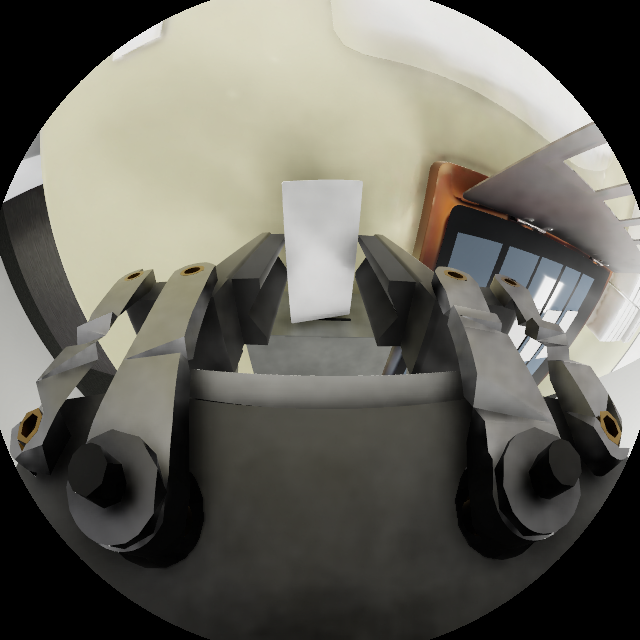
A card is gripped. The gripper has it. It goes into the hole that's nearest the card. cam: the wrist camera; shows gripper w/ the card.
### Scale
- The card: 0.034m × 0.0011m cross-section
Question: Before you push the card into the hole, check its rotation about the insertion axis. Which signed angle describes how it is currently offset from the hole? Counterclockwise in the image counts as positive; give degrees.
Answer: +14°

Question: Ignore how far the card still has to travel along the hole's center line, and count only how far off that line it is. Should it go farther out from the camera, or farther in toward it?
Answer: Farther out from the camera, 1.5 mm.

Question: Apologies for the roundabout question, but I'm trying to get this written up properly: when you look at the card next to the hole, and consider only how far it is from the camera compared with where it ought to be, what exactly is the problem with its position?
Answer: It's too close to the camera

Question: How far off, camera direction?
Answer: 1.5 mm too close to the camera.

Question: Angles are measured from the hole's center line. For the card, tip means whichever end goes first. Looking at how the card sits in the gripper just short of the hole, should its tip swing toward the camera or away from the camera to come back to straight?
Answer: Its tip should swing 2° toward the camera.

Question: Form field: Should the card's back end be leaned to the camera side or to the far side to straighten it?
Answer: The back end should be leaned 2° to the far side.

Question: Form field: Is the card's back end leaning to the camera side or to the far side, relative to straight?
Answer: The back end leans 2° to the camera side.

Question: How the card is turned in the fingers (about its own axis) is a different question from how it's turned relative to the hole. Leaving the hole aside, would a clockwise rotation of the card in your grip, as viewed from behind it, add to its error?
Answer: No

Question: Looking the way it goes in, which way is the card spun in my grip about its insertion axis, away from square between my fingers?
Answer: Counterclockwise
